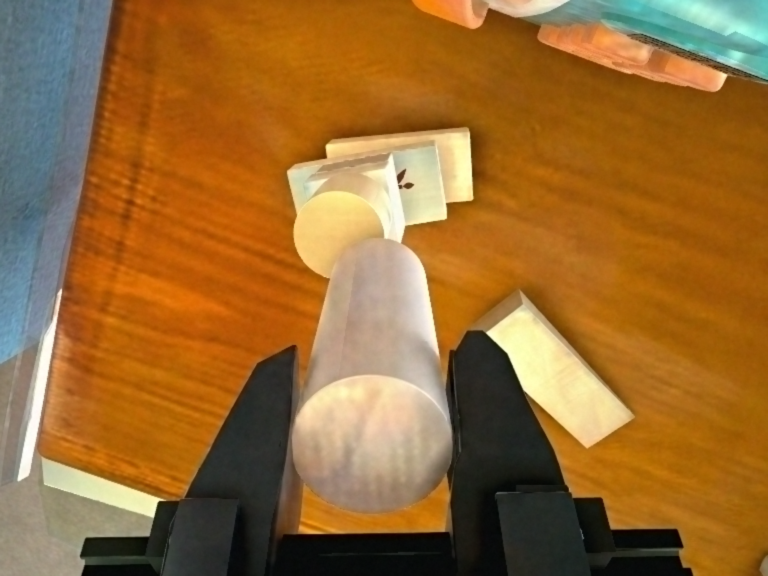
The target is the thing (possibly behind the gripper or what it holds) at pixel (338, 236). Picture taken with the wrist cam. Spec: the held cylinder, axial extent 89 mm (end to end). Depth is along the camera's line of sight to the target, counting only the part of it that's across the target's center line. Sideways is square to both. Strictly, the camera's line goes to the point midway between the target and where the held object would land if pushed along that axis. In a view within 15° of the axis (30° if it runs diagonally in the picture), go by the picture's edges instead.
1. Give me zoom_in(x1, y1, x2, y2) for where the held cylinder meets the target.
zoom_in(210, 90, 580, 460)
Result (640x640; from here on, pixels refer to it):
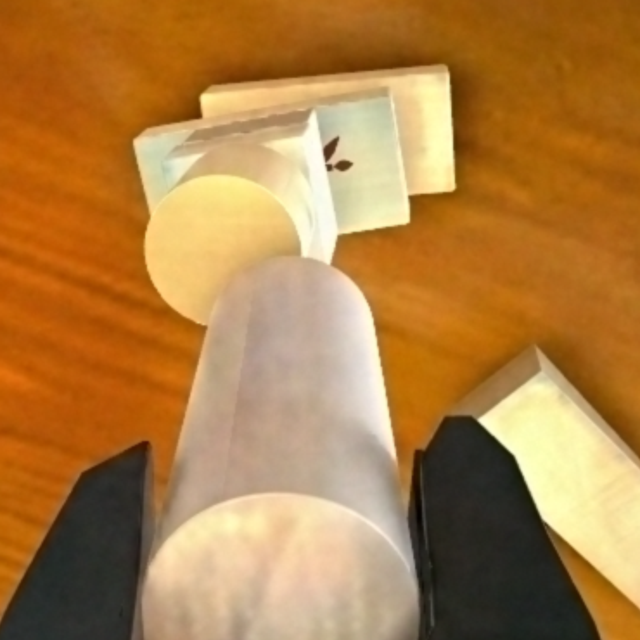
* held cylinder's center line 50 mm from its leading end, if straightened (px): [256, 463]
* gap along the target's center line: 8 mm
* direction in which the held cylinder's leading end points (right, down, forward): [0.01, -0.35, 0.94]
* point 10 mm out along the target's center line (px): [214, 270]
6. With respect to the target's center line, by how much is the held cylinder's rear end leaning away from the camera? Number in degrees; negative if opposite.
-2.8
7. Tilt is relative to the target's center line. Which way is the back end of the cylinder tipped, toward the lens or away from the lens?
Toward the lens
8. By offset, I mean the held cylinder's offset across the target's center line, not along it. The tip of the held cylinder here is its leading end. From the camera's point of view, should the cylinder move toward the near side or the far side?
Toward the near side.
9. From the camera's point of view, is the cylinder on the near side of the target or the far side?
The far side.
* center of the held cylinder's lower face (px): [291, 334]
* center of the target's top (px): [223, 254]
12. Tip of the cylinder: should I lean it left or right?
Right.
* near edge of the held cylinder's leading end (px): [321, 260]
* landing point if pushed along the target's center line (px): [295, 319]
